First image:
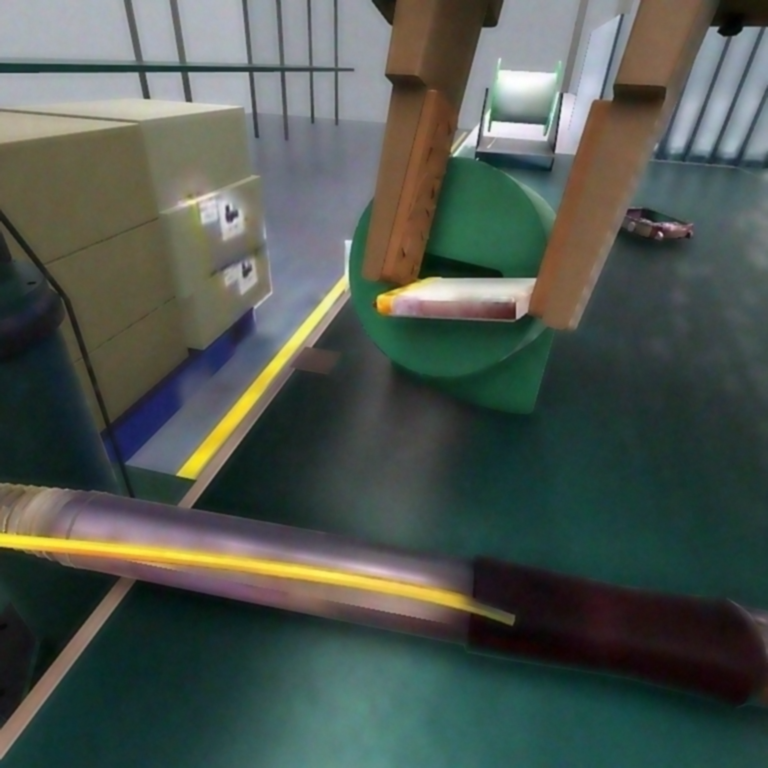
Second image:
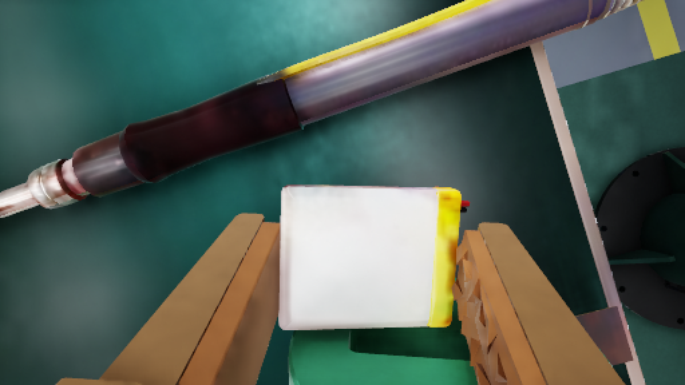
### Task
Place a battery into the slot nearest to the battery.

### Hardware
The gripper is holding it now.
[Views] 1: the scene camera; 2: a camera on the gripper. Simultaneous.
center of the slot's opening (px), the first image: (437, 273)
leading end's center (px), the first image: (485, 285)
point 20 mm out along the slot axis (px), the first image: (395, 274)
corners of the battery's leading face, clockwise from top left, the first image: (426, 276), (552, 275), (551, 296), (428, 294)
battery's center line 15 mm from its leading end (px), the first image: (457, 305)
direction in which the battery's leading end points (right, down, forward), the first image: [0.52, -0.40, 0.76]
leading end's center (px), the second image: (365, 326)
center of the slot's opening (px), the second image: (444, 343)
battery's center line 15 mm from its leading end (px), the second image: (369, 231)
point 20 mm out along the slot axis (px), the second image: (455, 223)
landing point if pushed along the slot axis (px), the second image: (365, 339)
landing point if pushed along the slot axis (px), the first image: (488, 285)
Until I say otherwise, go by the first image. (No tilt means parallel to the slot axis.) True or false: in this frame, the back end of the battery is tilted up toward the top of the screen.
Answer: False
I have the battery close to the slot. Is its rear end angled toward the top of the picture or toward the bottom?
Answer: Bottom
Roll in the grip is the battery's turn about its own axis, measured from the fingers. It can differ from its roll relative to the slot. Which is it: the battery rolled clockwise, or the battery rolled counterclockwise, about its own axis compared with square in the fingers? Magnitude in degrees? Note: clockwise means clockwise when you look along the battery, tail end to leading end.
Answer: 13° counterclockwise
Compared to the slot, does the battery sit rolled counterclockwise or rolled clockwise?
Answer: counterclockwise
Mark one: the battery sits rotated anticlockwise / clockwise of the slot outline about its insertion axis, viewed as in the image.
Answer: anticlockwise
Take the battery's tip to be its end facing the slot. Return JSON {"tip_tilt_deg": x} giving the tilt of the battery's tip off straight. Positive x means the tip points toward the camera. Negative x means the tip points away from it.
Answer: {"tip_tilt_deg": 3}
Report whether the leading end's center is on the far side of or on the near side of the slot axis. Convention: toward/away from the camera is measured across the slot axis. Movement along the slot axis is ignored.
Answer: near side
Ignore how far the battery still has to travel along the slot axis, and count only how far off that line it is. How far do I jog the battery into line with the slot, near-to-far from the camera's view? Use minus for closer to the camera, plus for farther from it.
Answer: +12 mm
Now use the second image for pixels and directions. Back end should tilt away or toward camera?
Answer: toward
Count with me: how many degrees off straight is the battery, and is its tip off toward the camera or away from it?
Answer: 12 degrees, toward the camera.
